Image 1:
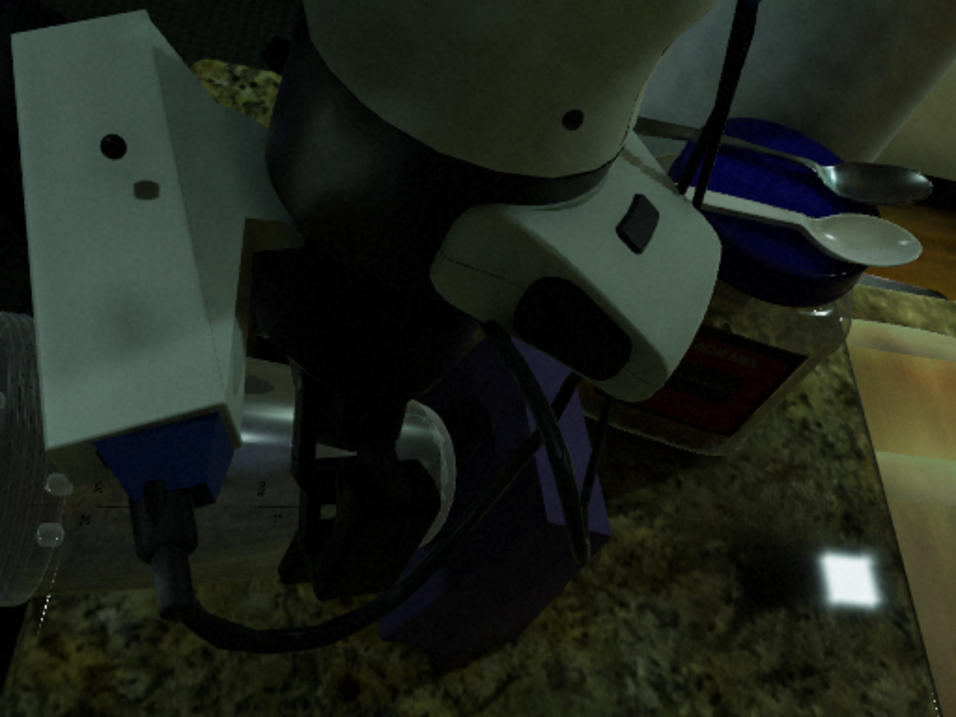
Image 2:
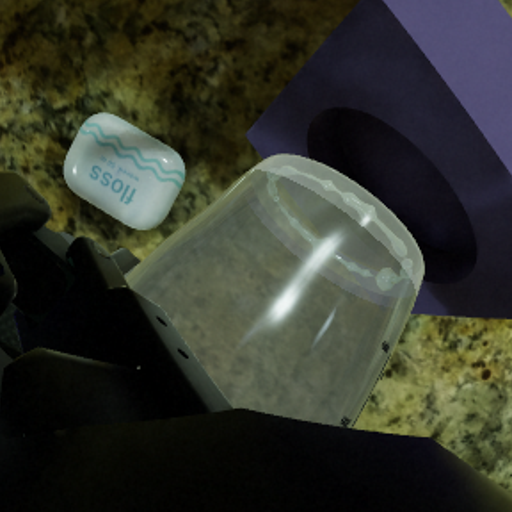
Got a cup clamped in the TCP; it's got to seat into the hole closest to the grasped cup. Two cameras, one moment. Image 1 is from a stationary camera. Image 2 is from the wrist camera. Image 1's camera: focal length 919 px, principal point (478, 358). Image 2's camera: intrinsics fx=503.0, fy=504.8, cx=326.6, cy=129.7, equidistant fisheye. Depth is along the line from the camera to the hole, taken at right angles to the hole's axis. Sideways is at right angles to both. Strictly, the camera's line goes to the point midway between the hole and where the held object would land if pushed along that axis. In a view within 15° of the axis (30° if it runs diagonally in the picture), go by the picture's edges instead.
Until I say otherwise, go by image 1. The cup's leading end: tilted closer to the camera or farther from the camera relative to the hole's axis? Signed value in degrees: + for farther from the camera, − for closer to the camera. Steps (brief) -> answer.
If it were straight, the cup would be seen about 60° from end-on
It's seen about 54° from end-on
Its back end leans 60 - 54 = 6° closer to the camera, so its leading end points farther from the camera
Answer: +6

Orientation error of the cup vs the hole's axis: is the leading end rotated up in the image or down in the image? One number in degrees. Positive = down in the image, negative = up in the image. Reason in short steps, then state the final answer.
Leading end at (415, 476)
50 mm back along its center line: (320, 471)
If it were straight, that would be at (317, 454)
The difference has a component of 16.5 px down in the image
At about 2.34 px/mm, that's 16.5 / 2.34 = 7.1 mm
Its back end leans asin(7.1 / 50) = 8° that way, so its leading end points up in the image
Answer: -8

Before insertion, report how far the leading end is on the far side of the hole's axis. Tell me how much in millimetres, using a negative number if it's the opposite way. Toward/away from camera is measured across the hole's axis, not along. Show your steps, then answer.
Image 1: leading end at (415, 476), hole at (447, 472)
Image 2: leading end at (344, 218), hole at (384, 202)
Let g be the gap along the axis, d the offset away from image 1's camera, and s the offset downward in image 1
s ≈ 5.0 mm
In image 1 it looks 14.3 mm out along the axis: 0.85 g + 0.53 d = 14.3
In image 2 it looks -5.3 mm across the axis (down is positive): -0.74 d + 0.67 s = -5.3
Solving: g = 9.5 mm, d = 11.7 mm
Answer: +11.7
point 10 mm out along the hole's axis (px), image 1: (429, 468)
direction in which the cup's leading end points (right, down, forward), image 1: [0.76, 0.12, 0.63]
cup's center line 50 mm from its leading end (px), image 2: (253, 335)
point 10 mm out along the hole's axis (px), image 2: (363, 221)
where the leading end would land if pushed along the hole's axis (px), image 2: (362, 202)
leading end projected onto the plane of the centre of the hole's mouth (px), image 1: (432, 480)

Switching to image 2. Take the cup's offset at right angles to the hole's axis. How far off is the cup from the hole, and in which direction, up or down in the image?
5.1 mm up

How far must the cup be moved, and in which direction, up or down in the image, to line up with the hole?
5.1 mm down
